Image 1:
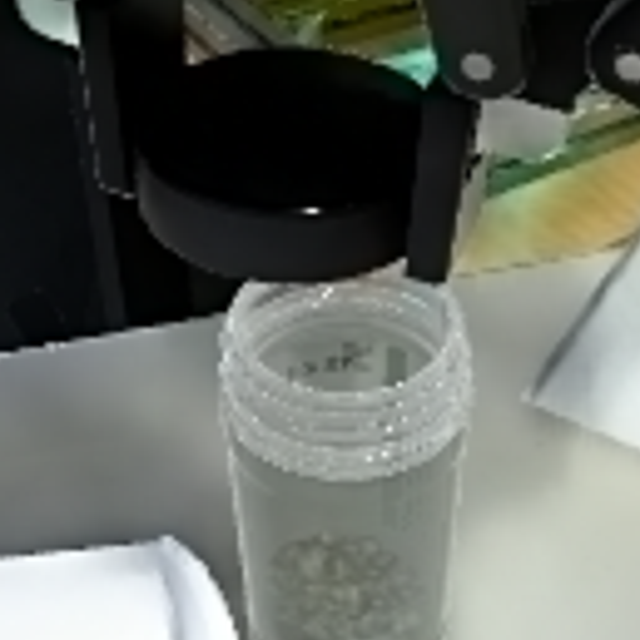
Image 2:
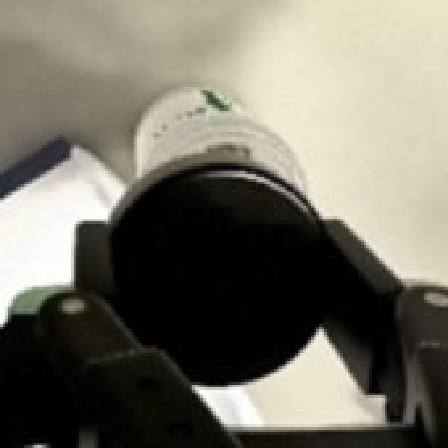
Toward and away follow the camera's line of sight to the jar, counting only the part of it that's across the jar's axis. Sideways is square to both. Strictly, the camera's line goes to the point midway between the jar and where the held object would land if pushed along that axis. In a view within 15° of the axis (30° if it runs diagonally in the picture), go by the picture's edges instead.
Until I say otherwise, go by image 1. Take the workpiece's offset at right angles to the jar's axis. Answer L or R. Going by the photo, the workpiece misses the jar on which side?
L
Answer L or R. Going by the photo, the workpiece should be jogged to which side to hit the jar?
R
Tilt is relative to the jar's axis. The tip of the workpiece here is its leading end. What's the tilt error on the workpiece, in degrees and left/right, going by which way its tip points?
2° left
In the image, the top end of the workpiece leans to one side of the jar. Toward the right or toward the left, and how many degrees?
Toward the right, 2°
